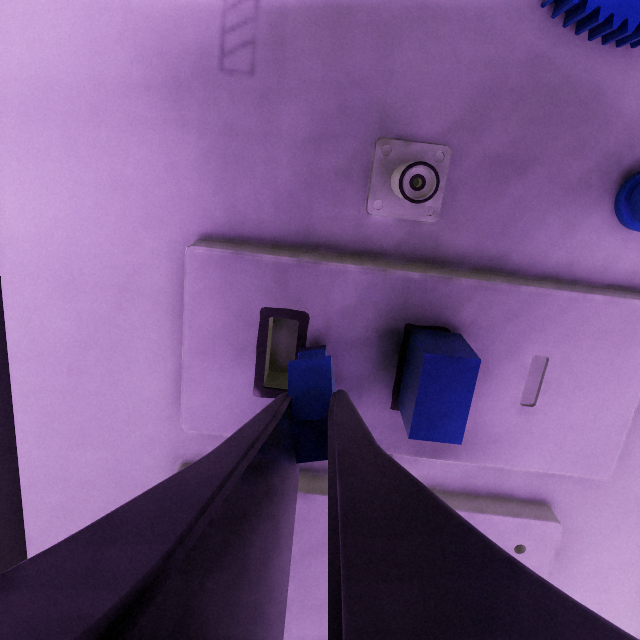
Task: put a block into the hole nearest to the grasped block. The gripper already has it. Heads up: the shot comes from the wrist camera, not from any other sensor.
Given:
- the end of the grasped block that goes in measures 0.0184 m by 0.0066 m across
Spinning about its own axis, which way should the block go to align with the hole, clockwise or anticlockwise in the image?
It should go clockwise.
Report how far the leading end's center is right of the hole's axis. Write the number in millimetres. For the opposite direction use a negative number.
10.4
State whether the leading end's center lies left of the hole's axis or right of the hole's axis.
Right
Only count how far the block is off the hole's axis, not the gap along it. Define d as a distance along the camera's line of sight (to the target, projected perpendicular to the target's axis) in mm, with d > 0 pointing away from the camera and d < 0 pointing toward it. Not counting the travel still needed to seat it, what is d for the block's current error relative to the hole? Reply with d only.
3.9
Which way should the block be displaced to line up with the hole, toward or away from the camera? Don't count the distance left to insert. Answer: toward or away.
toward
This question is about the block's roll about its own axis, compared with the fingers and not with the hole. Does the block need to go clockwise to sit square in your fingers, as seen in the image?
Yes
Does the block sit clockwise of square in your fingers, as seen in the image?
No
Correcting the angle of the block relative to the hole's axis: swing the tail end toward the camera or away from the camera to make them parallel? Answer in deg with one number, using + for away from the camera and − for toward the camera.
-2
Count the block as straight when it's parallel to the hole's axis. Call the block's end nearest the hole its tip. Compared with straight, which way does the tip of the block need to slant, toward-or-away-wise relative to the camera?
Away from the camera
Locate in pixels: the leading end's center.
(318, 379)
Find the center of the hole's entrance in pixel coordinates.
(280, 355)
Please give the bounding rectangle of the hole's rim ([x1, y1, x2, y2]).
[262, 316, 299, 391]
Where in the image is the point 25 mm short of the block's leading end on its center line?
(314, 438)
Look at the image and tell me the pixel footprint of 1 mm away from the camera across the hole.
3.7
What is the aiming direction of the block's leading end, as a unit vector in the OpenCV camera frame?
[0.03, -0.34, 0.94]
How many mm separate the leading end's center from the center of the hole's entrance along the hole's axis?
2.3 mm
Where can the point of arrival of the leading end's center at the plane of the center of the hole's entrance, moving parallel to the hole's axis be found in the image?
(318, 376)
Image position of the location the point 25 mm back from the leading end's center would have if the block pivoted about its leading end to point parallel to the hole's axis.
(314, 433)
